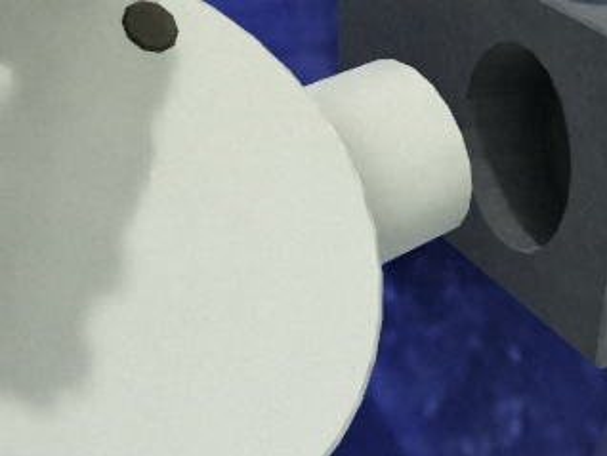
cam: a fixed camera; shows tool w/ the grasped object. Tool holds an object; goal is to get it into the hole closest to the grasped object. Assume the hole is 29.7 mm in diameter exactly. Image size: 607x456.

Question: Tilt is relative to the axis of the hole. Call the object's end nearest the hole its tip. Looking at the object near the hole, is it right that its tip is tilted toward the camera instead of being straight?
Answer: No
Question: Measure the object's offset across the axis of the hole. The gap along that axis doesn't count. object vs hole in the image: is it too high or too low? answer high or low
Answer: high
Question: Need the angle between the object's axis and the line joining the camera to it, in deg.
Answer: 59°
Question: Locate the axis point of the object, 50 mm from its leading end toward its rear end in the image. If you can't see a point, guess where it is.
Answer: (82, 289)
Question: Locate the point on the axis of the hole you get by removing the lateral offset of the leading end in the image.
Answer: (421, 159)
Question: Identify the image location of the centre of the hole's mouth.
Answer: (513, 149)
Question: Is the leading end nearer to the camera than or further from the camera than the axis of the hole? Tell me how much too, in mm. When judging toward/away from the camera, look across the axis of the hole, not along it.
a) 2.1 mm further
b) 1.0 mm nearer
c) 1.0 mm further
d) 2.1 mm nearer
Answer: c
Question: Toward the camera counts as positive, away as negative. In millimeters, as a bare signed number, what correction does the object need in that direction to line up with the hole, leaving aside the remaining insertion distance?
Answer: 1.0
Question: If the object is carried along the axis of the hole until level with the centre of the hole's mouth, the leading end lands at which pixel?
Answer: (509, 137)
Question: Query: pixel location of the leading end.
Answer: (416, 146)
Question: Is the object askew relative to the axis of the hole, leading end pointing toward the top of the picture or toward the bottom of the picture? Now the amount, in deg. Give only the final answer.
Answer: Up, 14°
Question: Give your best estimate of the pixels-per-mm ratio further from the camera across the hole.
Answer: 3.5
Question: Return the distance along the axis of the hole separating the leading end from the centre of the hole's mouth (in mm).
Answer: 14.9 mm
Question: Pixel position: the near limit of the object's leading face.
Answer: (465, 138)
